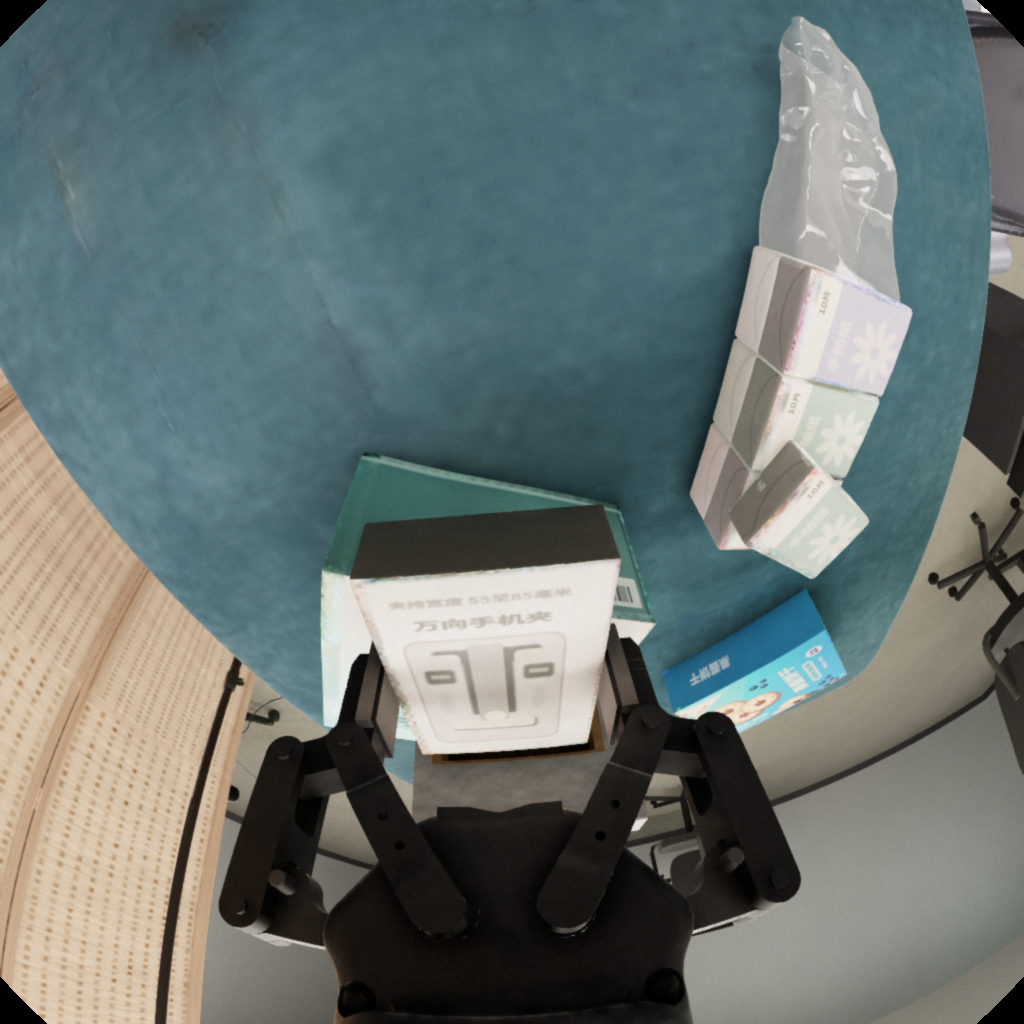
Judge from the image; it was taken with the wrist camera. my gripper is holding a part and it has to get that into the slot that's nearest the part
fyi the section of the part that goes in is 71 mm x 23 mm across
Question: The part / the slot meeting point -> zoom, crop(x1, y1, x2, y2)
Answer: crop(280, 480, 670, 870)
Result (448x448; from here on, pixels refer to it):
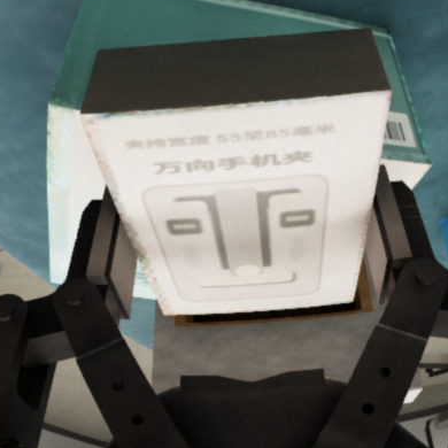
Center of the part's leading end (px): (256, 284)
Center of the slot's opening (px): (271, 292)
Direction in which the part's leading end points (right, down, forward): [0.06, 0.78, 0.62]
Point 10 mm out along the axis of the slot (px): (270, 282)
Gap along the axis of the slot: 21.3 mm
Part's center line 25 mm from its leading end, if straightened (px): (250, 255)
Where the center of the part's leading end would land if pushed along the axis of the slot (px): (260, 305)

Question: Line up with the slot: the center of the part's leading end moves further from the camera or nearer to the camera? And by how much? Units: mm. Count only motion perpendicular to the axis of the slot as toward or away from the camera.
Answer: 5.3 mm further

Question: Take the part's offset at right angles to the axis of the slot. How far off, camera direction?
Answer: 5.3 mm too close to the camera.

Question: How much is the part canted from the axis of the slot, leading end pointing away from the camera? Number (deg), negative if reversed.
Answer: -1

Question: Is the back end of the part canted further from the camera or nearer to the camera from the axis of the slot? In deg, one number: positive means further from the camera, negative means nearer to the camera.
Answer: 1

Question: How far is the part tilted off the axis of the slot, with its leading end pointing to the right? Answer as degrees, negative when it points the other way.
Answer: 0
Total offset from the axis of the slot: 7.5 mm
